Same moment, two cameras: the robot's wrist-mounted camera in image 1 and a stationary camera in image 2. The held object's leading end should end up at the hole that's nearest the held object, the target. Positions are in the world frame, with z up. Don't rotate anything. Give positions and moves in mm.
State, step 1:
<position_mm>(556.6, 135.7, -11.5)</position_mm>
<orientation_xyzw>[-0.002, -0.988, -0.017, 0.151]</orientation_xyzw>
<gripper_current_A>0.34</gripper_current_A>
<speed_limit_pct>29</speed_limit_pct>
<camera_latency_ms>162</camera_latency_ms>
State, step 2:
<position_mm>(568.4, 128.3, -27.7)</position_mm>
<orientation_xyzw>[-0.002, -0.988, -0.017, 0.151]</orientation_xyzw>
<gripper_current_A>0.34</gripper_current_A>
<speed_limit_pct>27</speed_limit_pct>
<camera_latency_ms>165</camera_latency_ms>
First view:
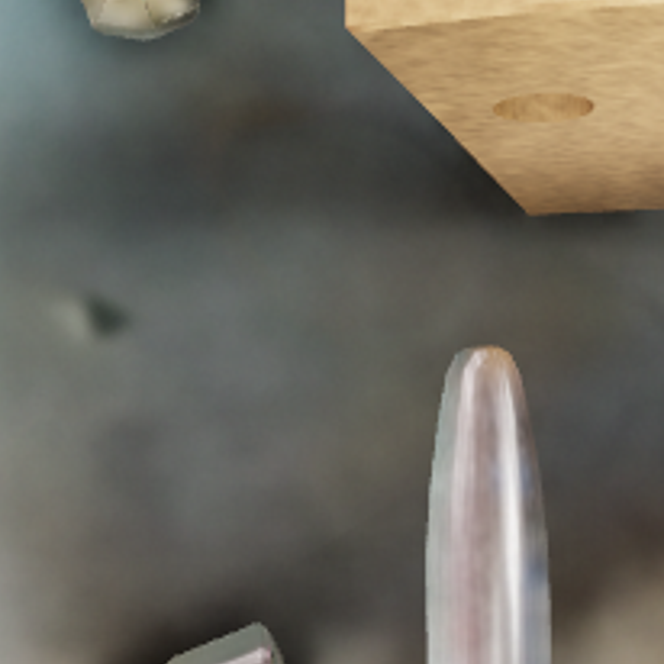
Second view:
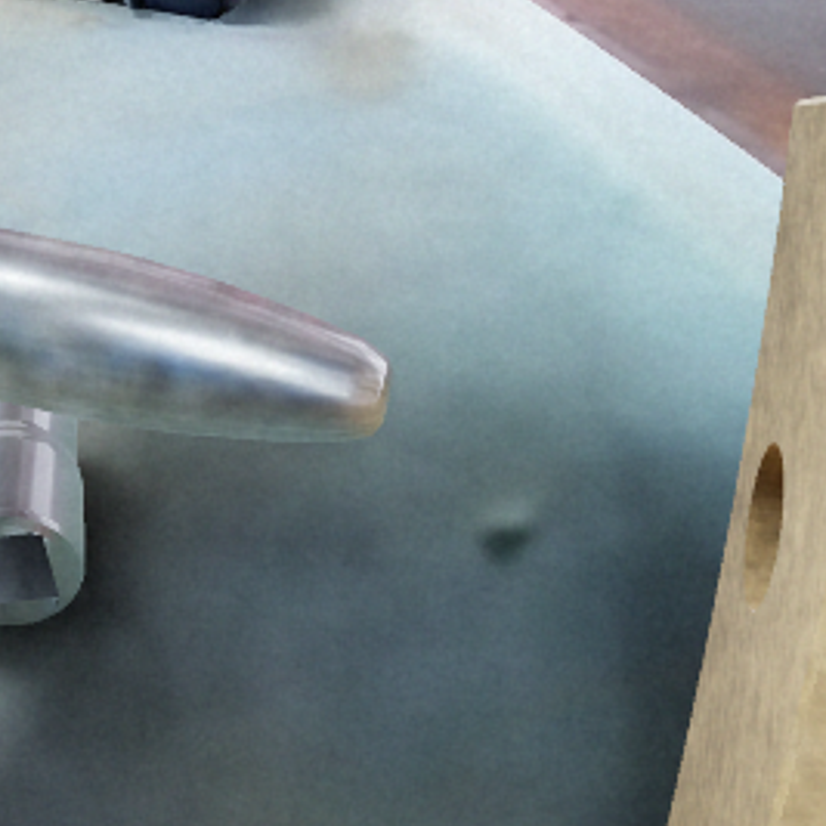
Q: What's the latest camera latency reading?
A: 165 ms
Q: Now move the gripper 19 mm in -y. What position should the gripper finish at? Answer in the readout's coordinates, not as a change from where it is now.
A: (568.4, 109.3, -27.7)
